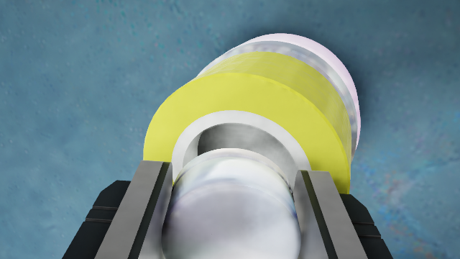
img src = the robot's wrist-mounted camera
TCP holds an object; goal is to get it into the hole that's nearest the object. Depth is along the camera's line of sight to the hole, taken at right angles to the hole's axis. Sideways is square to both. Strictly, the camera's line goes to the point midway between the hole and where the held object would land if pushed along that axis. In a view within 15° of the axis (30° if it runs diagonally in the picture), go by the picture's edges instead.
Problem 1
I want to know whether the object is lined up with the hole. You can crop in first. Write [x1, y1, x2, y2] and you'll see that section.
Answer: [100, 9, 350, 259]
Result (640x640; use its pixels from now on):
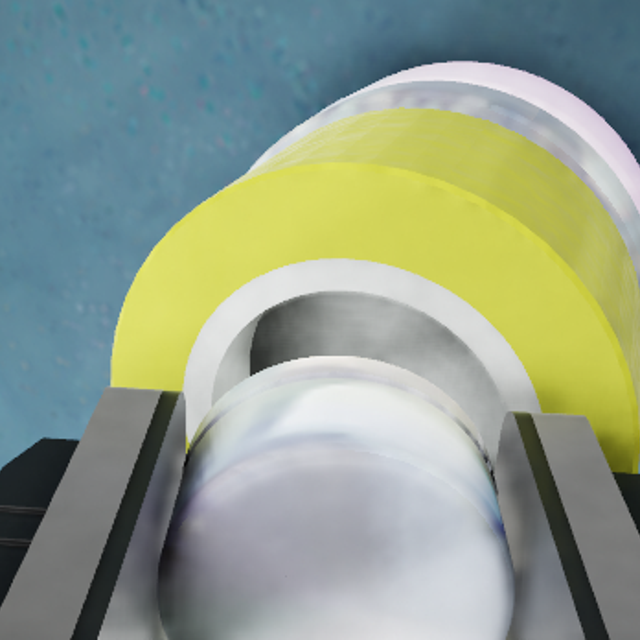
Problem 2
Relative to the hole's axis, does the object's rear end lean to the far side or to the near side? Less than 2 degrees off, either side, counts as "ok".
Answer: Near side
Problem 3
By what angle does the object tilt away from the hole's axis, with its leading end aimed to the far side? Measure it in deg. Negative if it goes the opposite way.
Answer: 7
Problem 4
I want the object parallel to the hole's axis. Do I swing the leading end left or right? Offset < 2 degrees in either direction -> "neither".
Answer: Right
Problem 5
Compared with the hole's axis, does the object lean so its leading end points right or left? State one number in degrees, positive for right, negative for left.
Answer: -14
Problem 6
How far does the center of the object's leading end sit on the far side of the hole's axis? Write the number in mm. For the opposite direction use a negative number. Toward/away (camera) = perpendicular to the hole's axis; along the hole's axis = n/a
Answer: 3
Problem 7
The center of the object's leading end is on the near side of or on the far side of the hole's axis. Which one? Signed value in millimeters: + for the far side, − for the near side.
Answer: 3
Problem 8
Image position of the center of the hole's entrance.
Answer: [355, 433]
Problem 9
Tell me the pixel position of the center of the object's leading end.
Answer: [338, 486]
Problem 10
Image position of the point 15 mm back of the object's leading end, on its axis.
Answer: [335, 577]
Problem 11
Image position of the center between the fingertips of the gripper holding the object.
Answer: [338, 525]
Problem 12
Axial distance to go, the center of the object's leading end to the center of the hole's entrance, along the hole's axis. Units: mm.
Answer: 6 mm
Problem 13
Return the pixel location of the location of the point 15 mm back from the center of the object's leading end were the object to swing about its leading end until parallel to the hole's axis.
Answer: [290, 573]
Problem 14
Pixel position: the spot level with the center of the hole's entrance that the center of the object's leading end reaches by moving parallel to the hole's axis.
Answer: [353, 458]
